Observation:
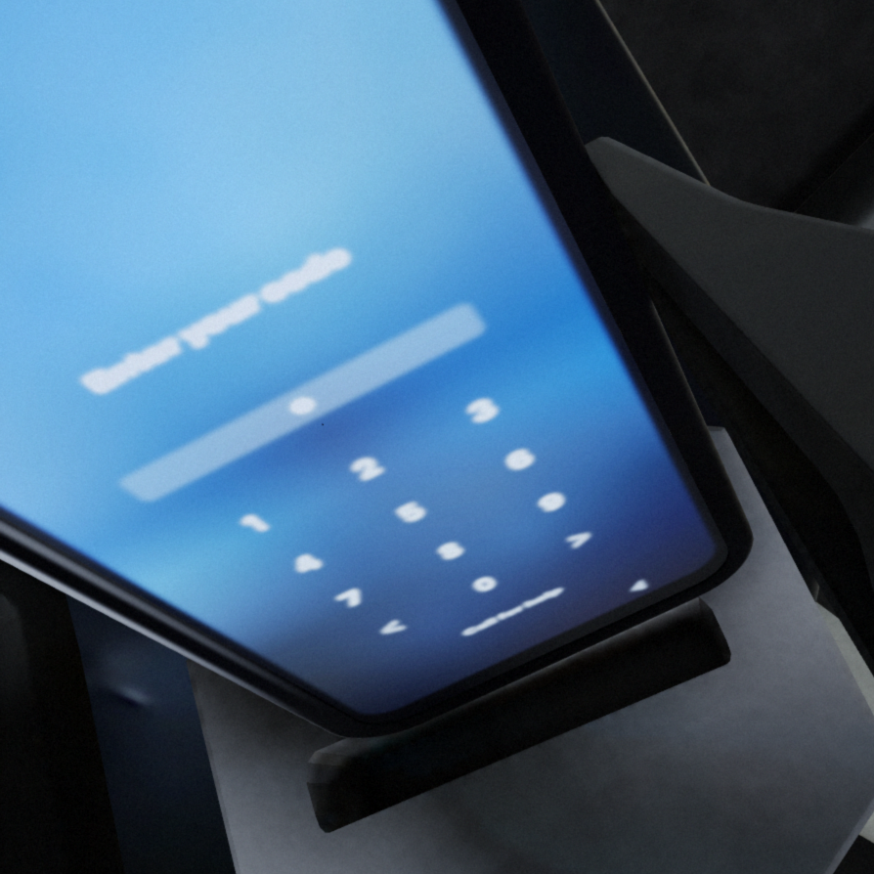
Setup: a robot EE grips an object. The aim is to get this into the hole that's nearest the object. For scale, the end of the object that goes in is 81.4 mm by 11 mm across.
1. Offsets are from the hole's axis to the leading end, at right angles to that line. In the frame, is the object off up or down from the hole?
up

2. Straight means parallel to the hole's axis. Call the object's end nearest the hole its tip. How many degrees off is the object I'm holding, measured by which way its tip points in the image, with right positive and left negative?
10°

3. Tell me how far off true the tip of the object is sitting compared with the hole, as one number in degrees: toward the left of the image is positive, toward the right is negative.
-10°

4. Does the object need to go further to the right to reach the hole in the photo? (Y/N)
N

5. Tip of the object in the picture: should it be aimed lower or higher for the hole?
higher

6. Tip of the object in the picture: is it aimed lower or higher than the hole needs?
lower
